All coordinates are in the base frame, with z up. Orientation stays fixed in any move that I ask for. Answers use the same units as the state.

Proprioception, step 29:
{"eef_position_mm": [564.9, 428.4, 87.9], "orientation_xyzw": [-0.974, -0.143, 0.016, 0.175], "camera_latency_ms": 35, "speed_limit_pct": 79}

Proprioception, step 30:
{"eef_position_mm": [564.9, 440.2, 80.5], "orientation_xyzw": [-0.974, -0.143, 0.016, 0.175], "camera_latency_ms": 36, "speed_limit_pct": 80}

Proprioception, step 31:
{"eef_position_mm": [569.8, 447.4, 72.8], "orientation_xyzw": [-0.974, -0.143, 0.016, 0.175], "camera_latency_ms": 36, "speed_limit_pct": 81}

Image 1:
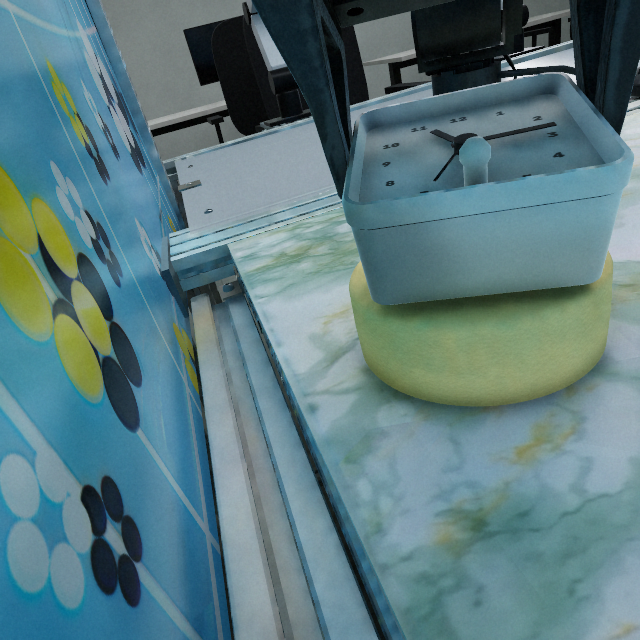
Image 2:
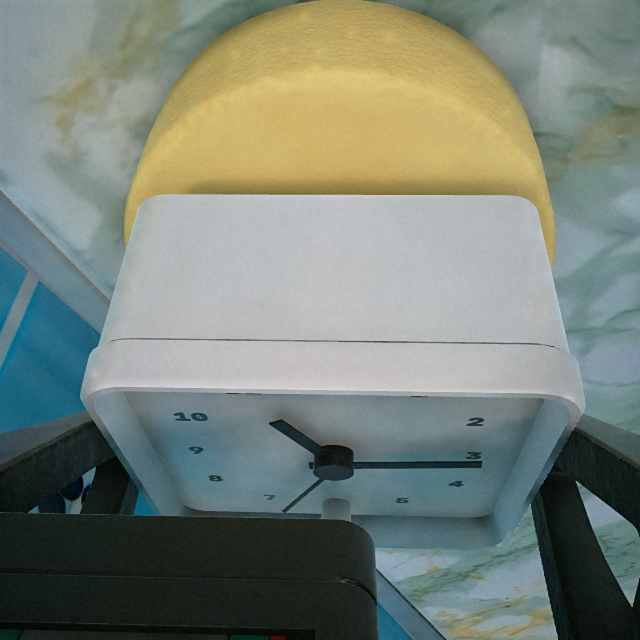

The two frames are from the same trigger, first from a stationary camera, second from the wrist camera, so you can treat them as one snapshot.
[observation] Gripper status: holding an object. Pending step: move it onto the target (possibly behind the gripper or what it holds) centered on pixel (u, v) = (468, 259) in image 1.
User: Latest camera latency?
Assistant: 36 ms

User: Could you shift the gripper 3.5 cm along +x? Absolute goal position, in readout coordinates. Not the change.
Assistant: [604.8, 447.4, 72.8]

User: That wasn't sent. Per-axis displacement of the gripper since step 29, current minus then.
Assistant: [4.9, 19.0, -15.1]
